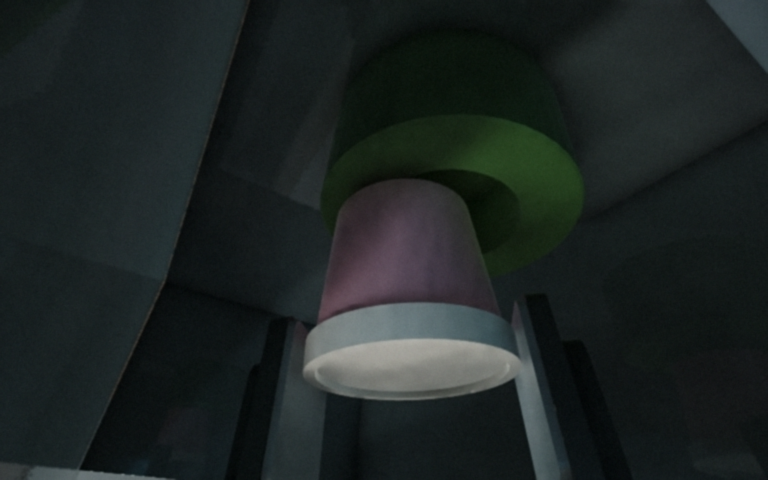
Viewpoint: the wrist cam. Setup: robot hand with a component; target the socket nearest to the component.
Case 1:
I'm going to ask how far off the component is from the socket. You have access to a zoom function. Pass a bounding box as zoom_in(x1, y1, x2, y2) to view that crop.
zoom_in(170, 20, 630, 480)
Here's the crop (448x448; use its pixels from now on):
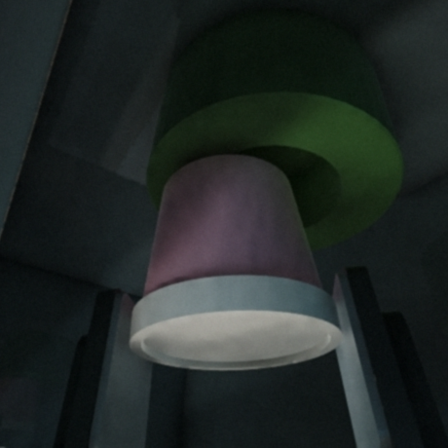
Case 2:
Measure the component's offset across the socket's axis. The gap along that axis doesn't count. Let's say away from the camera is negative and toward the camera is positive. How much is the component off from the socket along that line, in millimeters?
+4.1 mm
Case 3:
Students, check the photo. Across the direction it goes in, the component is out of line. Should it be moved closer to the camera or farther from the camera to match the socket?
Farther
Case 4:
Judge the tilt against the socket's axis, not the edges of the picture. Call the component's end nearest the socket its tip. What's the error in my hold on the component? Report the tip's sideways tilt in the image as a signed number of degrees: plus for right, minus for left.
-5°
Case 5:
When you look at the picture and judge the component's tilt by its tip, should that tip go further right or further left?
The tip should go further right.
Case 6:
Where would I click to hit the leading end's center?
(226, 198)
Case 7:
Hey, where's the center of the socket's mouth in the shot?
(268, 196)
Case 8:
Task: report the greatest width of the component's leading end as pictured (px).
129
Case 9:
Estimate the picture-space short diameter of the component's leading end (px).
78
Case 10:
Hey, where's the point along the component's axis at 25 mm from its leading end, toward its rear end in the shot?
(230, 263)
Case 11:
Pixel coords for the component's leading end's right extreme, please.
(291, 194)
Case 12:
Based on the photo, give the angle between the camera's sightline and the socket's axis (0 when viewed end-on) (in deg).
52
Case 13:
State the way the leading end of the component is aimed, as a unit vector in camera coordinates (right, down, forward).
[-0.02, -0.82, 0.57]
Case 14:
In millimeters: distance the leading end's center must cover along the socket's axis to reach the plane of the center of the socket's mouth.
4.2 mm
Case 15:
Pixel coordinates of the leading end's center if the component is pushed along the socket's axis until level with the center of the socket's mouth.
(227, 189)
